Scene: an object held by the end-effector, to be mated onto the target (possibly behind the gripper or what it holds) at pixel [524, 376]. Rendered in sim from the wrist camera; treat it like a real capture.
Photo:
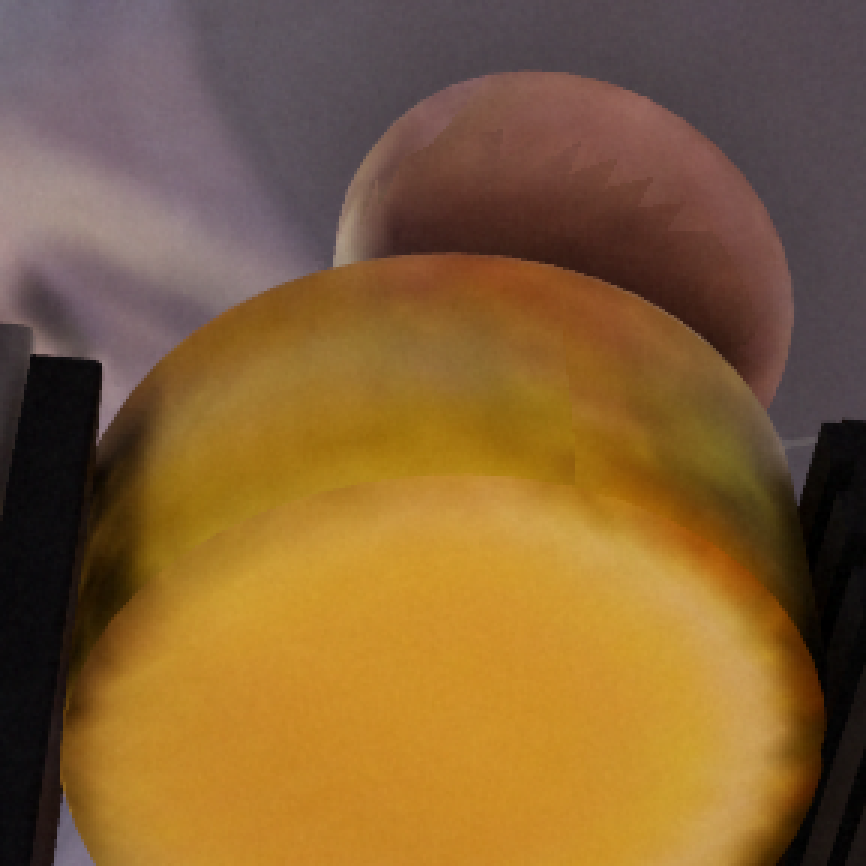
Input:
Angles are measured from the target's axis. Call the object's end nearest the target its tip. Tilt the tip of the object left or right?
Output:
Right

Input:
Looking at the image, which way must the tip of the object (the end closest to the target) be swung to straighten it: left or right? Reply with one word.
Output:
right

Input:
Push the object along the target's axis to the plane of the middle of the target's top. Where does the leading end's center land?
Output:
x=511, y=367

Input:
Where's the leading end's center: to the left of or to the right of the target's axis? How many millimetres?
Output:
0.8 mm left

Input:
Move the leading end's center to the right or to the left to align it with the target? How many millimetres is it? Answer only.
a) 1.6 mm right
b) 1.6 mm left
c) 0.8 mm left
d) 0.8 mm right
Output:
d

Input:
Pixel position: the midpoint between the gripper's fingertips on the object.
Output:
x=437, y=562

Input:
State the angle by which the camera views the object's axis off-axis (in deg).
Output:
41.9

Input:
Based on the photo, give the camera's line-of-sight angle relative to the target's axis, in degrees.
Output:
40.8

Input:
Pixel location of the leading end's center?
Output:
x=436, y=522

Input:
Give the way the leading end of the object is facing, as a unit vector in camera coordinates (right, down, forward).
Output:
[-0.02, -0.48, 0.88]

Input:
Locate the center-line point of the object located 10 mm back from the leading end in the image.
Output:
x=437, y=686

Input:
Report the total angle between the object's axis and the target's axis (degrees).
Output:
18.4
